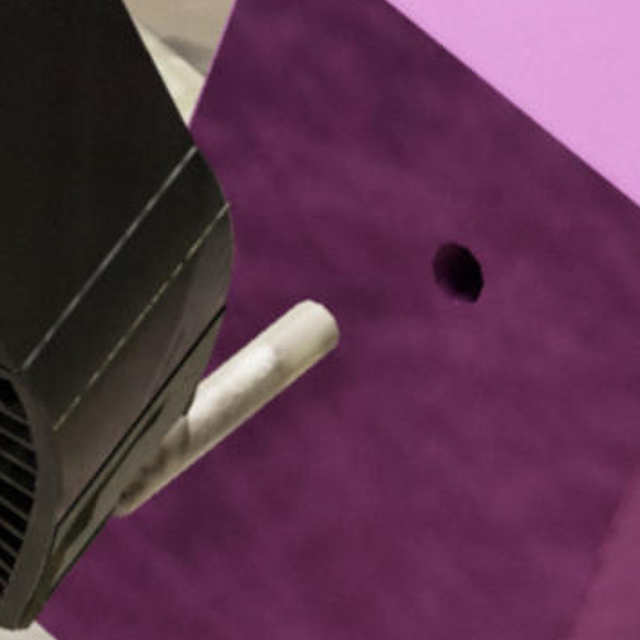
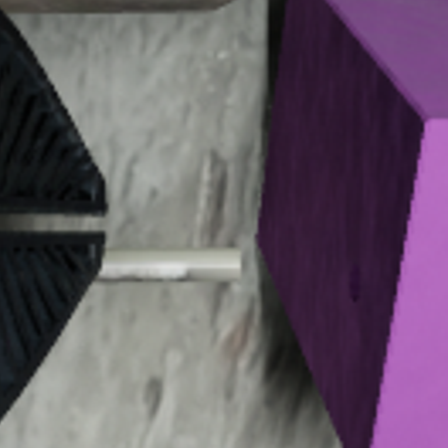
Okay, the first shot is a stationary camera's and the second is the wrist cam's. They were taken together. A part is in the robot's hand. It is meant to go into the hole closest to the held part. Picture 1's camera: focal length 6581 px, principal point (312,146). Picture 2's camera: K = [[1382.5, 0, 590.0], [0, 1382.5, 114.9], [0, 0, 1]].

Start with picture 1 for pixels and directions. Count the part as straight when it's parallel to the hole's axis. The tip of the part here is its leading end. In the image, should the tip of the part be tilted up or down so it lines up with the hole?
down
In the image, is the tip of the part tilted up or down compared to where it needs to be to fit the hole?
up
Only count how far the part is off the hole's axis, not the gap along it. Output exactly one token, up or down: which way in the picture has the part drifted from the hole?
up
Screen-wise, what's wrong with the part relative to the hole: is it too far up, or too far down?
It's too far up on the screen.
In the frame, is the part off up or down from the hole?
up
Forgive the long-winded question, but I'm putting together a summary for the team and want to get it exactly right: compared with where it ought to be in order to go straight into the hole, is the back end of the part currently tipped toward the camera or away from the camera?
Away
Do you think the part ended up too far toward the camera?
No
